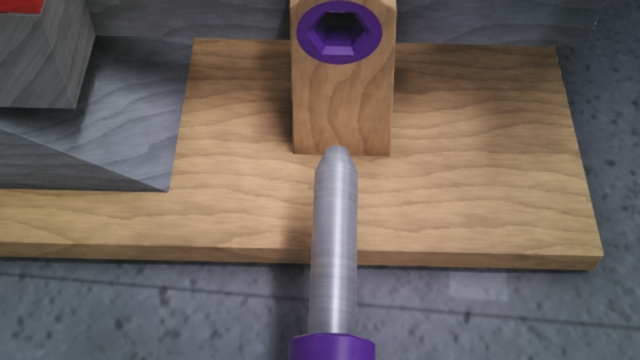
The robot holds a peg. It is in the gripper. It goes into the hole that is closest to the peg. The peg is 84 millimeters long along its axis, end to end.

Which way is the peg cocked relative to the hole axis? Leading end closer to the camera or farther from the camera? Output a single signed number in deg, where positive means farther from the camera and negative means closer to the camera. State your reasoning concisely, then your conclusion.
If it were straight, the peg would be seen about 52° from end-on
It's seen about 62° from end-on
Its back end leans 62 - 52 = 10° farther from the camera, so its leading end points closer to the camera
=> -10

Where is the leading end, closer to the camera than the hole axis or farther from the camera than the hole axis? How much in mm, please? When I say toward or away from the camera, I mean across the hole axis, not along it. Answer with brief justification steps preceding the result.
Leading end at [337, 149], hole at [339, 33]
Gap along the axis ≈ 24.1 mm
Pushed straight in, it lands at [337, 56]
Its miss has a component of 23.7 px farther from the camera
Scale that way ≈ 3.63 px/mm
Offset = 23.7 / 3.63 = 6.5 mm
=> farther, 6.5 mm

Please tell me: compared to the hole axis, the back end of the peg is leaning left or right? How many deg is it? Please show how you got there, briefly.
Leading end at [337, 149]
30 mm back along its center line: [332, 306]
If it were straight, that would be at [336, 294]
The difference has a component of 3.5 px left
At about 6.03 px/mm, that's 3.5 / 6.03 = 0.6 mm
Its back end leans asin(0.6 / 30) = 1° that way, so its leading end points right
=> left, 1°
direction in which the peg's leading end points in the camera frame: [0.04, -0.90, 0.43]
